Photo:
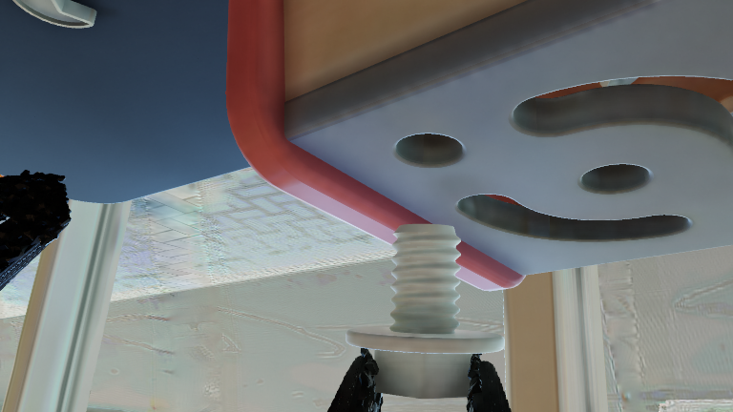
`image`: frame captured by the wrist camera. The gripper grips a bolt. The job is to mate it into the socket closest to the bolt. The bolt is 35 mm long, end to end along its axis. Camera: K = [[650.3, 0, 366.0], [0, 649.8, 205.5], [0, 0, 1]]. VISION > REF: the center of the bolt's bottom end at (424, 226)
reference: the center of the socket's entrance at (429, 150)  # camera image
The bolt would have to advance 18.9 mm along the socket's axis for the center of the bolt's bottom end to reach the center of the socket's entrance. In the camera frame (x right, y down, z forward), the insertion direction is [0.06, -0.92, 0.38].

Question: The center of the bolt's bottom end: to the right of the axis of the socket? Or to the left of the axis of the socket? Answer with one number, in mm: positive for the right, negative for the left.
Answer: 0
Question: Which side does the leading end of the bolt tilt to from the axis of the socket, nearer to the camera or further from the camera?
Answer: Nearer
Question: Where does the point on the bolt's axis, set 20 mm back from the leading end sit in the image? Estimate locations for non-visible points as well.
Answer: (423, 318)
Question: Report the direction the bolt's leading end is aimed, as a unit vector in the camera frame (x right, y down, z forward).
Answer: [0.03, -0.99, 0.13]
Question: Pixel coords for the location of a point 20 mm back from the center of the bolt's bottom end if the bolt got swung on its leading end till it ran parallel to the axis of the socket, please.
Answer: (422, 315)
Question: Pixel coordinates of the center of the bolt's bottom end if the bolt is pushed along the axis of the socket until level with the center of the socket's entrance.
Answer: (426, 150)
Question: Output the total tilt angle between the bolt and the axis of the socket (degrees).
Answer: 15.1
